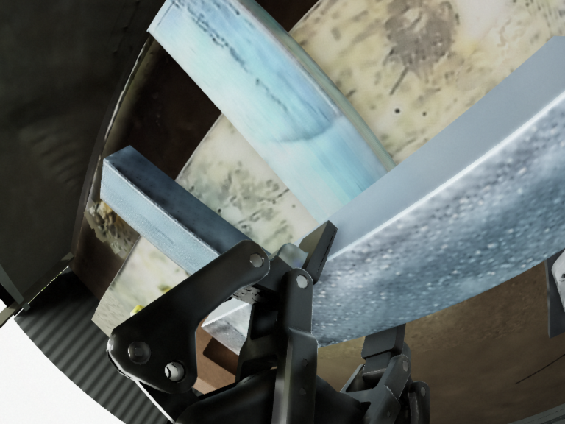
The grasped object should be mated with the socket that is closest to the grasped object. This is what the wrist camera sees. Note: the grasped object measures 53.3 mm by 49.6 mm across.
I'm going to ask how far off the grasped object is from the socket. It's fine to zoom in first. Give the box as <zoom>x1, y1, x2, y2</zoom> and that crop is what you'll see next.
<zoom>180, 134, 470, 424</zoom>
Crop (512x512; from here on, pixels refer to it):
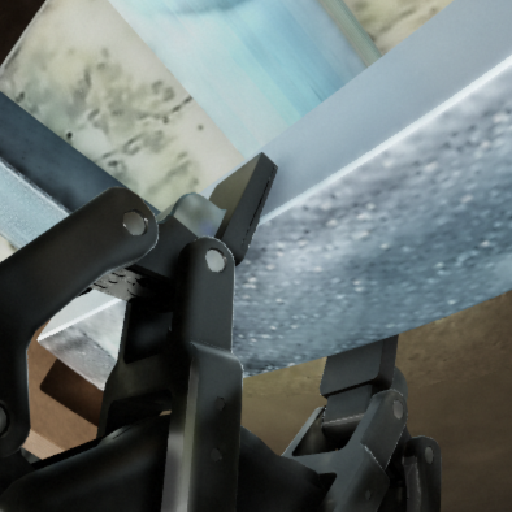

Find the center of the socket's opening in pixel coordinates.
[100, 380]

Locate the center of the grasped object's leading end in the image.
[101, 336]

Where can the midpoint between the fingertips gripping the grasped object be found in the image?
[317, 231]

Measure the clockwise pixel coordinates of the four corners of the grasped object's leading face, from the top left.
[86, 270], [159, 330], [118, 403], [35, 340]

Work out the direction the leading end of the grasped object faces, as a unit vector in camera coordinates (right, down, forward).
[-0.56, 0.50, 0.66]

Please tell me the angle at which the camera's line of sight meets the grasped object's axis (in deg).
28°

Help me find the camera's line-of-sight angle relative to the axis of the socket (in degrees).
28°

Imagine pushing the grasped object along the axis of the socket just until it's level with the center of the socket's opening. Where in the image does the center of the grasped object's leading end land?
[83, 349]

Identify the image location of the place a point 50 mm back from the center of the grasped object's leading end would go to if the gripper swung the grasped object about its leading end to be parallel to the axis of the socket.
[147, 301]

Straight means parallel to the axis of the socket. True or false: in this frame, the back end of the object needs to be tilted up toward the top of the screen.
True

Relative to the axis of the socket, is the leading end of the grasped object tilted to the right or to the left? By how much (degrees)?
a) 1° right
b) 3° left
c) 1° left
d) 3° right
b

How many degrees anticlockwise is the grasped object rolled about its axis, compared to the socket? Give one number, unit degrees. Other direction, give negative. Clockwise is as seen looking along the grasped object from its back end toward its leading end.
-1

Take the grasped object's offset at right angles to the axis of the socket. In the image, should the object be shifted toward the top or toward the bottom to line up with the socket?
Toward the bottom
